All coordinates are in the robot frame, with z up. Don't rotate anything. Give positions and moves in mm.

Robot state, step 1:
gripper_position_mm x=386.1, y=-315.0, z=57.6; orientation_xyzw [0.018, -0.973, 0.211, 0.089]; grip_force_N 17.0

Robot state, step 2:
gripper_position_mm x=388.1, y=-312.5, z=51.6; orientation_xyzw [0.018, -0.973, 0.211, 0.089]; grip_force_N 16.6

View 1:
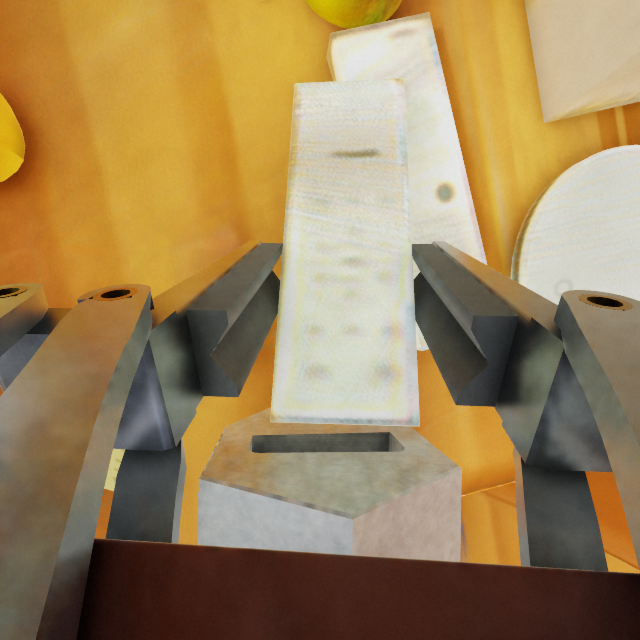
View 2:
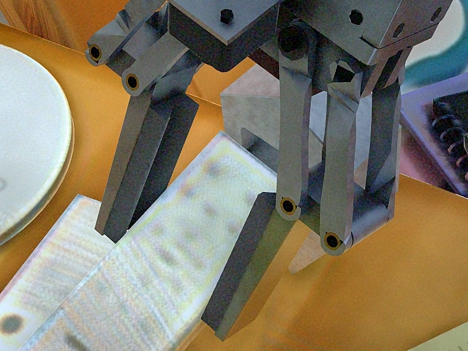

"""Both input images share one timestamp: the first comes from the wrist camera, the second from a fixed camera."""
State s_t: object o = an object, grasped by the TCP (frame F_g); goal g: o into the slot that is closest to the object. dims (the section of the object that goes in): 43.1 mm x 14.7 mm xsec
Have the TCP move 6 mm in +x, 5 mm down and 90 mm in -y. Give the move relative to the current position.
x=6.0, y=-90.0, z=-5.0

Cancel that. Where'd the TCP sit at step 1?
x=386.1, y=-315.0, z=57.6
